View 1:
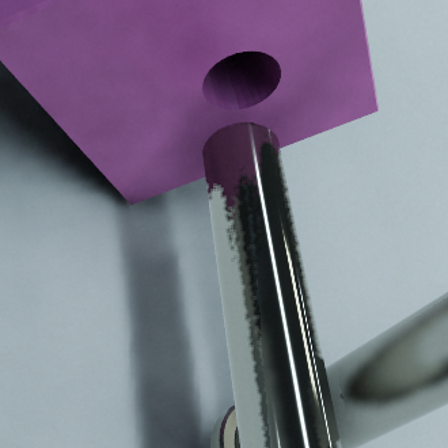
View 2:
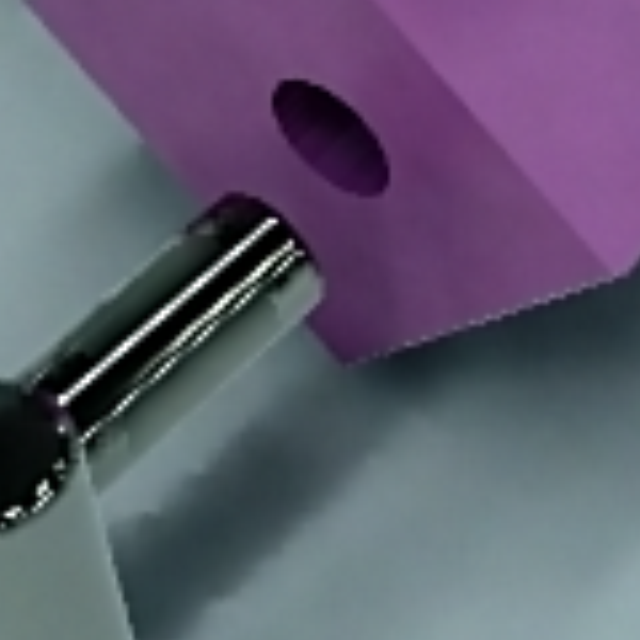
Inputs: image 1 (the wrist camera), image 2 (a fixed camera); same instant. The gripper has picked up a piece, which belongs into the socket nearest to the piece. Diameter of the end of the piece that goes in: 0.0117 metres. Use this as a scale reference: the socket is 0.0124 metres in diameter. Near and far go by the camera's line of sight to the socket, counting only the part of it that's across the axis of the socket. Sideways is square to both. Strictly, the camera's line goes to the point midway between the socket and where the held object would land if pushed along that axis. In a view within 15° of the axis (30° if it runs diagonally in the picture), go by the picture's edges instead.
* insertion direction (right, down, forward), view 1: [-0.24, -0.85, 0.47]
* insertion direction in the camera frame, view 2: [0.66, -0.60, 0.45]
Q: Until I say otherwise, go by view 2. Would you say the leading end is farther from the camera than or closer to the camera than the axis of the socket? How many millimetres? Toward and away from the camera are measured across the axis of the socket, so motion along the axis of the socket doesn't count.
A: farther, 4 mm
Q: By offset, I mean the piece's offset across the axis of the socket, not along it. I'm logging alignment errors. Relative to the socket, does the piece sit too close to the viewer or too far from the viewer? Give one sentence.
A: It sits too far from the viewer.
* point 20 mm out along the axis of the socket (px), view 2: (170, 295)
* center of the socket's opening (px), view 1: (242, 82)
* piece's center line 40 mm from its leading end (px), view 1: (282, 398)
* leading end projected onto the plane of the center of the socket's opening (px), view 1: (227, 104)
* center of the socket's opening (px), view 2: (329, 138)
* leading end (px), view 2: (279, 241)
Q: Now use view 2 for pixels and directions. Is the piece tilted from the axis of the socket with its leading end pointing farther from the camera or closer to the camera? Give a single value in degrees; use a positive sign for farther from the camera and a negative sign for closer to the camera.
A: -5
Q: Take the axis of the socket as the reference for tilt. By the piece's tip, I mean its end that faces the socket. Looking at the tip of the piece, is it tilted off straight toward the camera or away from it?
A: Toward
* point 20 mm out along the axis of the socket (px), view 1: (276, 187)
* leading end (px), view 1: (240, 144)
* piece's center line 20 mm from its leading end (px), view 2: (100, 396)
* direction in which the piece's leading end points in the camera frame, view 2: [0.73, -0.58, 0.36]
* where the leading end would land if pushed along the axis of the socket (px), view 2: (340, 180)
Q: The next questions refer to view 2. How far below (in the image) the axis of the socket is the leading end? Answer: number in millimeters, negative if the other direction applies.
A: 3
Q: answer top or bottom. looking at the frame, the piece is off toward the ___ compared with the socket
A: bottom
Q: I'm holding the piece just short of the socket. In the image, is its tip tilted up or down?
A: Down
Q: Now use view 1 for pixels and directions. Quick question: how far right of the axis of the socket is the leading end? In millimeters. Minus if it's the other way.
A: -3
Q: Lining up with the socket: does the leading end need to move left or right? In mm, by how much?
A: right, 3 mm
